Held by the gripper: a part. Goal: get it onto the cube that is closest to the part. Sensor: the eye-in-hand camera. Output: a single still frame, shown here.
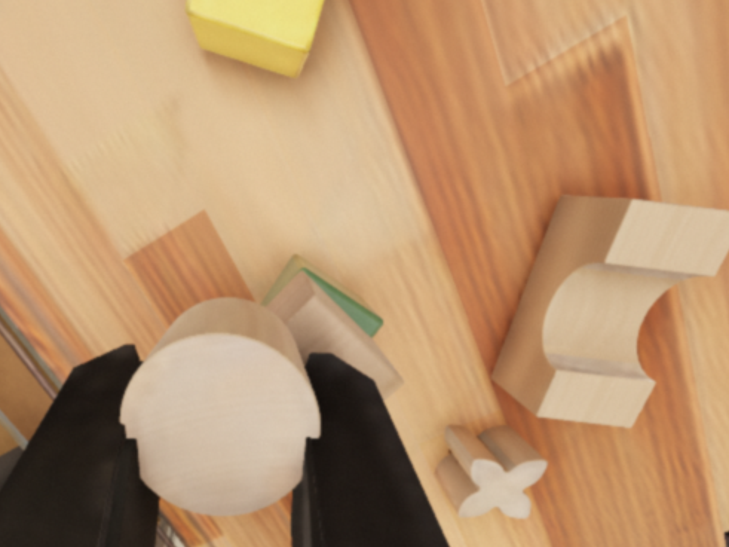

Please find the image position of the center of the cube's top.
(314, 384)

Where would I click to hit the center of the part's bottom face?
(228, 367)

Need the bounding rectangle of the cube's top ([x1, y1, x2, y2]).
[223, 293, 407, 461]

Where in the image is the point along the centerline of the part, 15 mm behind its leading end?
(224, 394)

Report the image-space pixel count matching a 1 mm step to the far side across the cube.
4.0

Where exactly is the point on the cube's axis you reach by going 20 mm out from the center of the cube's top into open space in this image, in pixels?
(327, 427)

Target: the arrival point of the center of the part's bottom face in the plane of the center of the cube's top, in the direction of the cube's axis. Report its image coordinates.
(231, 348)

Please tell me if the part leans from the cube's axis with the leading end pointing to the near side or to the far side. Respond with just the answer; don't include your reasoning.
Far side

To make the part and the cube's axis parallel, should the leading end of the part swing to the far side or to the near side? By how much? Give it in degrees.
Near side, 4°

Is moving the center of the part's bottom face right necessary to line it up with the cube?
Yes

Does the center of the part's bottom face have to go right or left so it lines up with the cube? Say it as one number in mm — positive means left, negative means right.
-18

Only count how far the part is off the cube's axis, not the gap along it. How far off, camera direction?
11 mm too close to the camera.

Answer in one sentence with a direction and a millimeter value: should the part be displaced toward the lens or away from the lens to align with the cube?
It should be displaced 11 mm away from the lens.

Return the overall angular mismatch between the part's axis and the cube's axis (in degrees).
4°
